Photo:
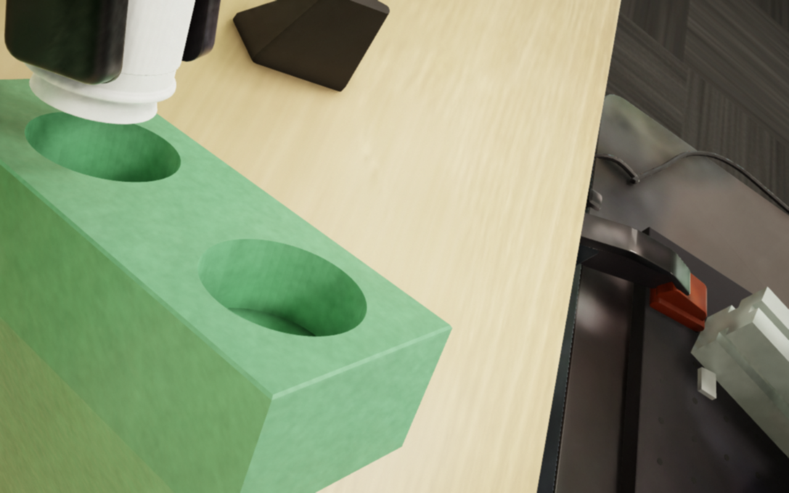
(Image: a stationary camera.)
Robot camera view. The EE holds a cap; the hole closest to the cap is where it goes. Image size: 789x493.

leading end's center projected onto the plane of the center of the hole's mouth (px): (81, 158)

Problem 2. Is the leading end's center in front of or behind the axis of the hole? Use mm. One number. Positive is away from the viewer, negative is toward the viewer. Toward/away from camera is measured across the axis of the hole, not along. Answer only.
-9.3

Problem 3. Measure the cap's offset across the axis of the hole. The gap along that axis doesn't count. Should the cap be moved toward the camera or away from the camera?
away from the camera
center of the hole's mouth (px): (105, 145)
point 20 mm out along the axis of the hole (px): (123, 61)
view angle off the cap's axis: 68°
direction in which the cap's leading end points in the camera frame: [-0.32, 0.85, 0.42]
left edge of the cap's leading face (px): (29, 80)
